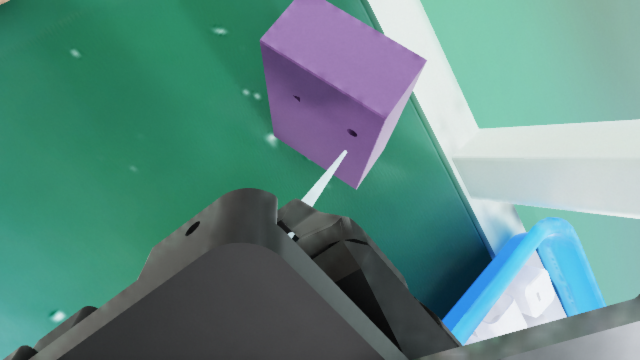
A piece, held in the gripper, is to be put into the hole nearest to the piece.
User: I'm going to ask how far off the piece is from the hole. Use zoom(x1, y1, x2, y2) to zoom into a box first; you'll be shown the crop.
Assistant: zoom(300, 100, 420, 220)
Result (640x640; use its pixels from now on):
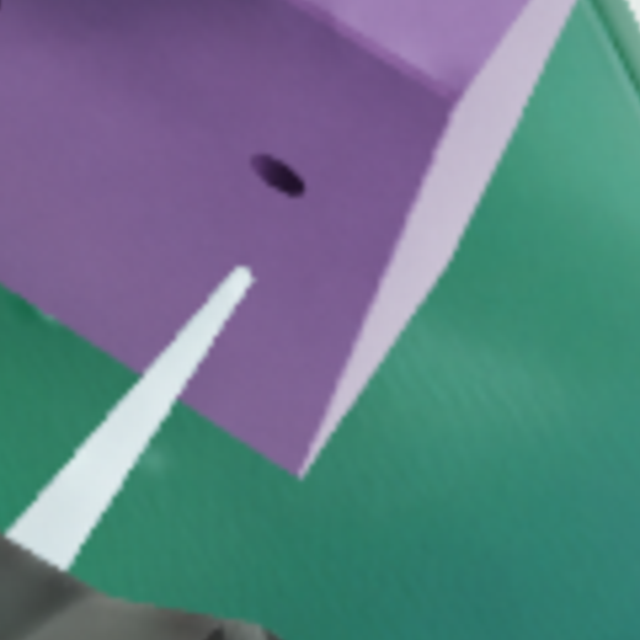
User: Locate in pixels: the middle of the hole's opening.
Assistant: (277, 174)
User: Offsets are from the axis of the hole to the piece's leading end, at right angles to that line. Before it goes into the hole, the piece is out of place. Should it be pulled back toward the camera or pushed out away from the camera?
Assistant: Pushed out
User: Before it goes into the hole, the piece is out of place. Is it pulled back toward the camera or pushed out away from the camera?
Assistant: Pulled back
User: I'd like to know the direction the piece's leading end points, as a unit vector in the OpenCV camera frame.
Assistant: [0.54, -0.72, 0.45]
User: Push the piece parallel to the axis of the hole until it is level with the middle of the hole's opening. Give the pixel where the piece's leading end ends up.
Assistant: (316, 173)
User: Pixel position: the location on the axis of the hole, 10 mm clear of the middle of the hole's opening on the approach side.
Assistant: (208, 270)
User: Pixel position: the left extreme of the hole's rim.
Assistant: (250, 155)
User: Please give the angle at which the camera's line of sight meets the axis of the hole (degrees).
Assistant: 66 degrees
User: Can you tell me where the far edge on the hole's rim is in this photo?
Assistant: (269, 185)
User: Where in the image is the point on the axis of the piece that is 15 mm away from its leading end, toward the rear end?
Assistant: (139, 413)
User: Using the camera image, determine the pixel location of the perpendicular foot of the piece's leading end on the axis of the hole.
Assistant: (206, 273)
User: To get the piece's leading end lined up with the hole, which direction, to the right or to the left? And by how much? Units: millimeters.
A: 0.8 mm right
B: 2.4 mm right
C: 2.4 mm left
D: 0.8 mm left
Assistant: C
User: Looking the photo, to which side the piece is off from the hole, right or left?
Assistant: Right
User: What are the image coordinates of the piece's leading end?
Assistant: (244, 274)
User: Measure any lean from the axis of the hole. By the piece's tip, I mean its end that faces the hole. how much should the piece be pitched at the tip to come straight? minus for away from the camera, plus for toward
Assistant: +10°
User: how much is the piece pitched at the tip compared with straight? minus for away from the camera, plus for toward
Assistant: -10°
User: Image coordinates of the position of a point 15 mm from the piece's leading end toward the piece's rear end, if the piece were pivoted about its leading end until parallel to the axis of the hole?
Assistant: (134, 426)
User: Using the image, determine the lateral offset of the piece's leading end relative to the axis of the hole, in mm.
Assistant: 5.2 mm
